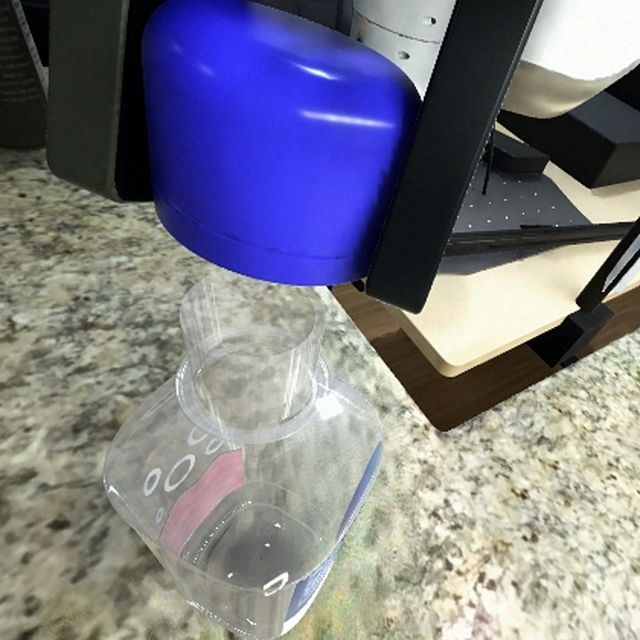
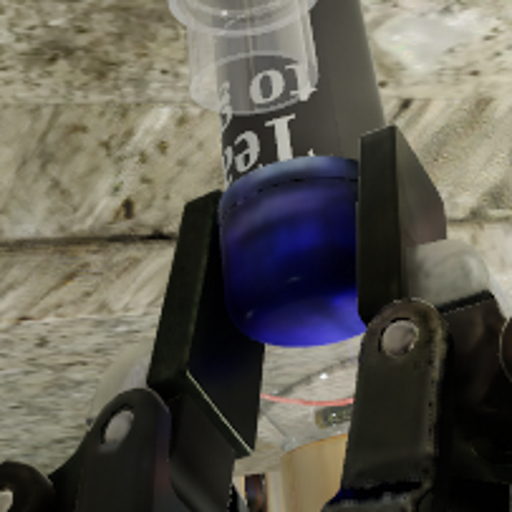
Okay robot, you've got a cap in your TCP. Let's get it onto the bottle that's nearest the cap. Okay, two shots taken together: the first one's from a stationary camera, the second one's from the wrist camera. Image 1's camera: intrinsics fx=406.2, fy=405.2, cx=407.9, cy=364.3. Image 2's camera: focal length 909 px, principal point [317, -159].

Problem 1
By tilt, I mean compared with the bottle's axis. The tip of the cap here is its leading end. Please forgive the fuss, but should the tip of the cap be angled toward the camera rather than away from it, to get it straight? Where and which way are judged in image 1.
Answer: No
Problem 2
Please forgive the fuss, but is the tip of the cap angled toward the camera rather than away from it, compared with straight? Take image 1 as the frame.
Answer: Yes
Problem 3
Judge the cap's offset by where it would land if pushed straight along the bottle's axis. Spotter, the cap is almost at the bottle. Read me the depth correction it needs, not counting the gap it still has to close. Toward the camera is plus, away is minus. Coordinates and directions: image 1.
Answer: -5.0 mm
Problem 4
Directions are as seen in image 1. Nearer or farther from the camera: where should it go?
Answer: farther
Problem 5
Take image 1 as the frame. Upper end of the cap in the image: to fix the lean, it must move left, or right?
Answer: left
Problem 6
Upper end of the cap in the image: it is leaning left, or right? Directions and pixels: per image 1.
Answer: right
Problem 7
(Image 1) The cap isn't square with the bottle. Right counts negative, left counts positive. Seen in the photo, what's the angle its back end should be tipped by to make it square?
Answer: 3.2°
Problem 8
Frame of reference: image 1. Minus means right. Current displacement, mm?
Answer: -4.0 mm
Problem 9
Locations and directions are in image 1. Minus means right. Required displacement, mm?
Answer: 4.0 mm
